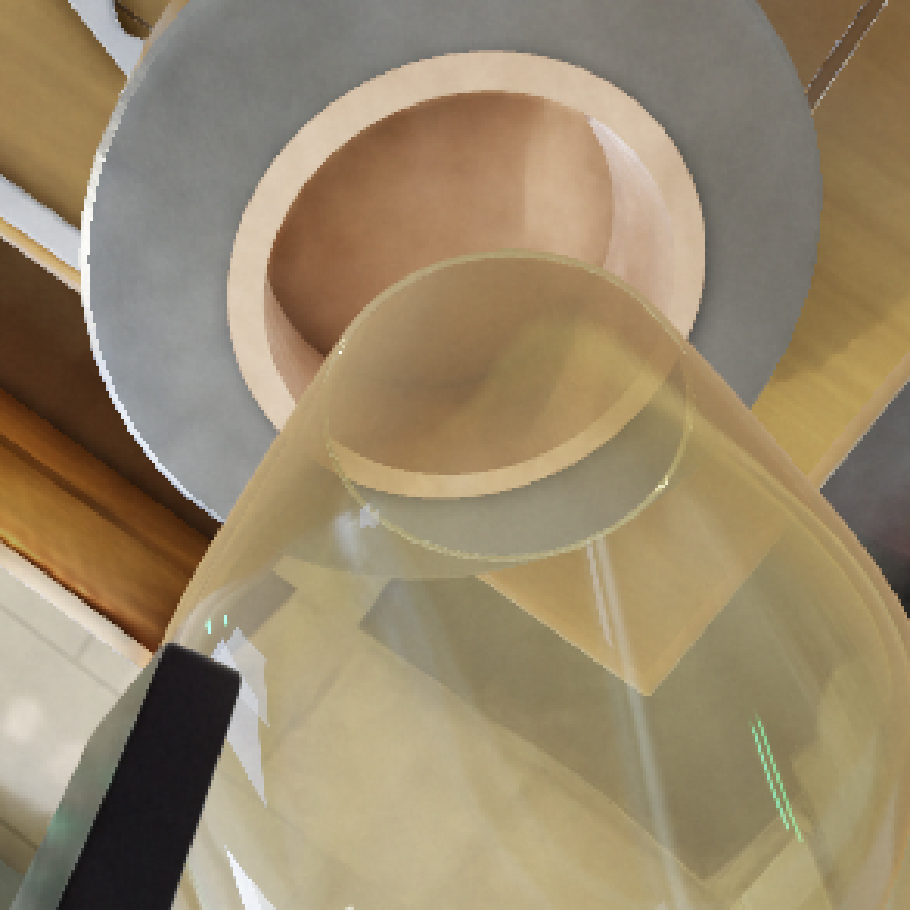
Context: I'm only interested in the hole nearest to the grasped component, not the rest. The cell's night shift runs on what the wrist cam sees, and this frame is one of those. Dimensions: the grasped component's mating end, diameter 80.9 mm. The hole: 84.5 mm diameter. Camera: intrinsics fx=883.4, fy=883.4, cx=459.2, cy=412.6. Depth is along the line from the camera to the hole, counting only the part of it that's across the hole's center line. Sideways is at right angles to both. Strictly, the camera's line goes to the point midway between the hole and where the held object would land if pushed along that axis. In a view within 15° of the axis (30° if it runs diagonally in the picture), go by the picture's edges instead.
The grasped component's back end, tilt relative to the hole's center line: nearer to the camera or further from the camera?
Nearer

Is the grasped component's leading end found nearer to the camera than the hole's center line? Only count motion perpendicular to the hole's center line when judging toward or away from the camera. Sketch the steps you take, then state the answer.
Leading end at (507,421), hole at (476,307)
Gap along the axis ≈ 25.4 mm
Pushed straight in, it lands at (477,354)
Its miss has a component of 43.3 px further from the camera
Scale that way ≈ 4.19 px/mm
Offset = 43.3 / 4.19 = 10.3 mm
Answer: No
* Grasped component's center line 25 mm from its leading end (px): (512,506)
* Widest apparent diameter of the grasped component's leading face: 374 px
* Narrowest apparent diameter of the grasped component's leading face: 311 px
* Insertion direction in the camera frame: [-0.20, -0.54, 0.82]
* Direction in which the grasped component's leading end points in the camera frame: [0.01, -0.55, 0.84]
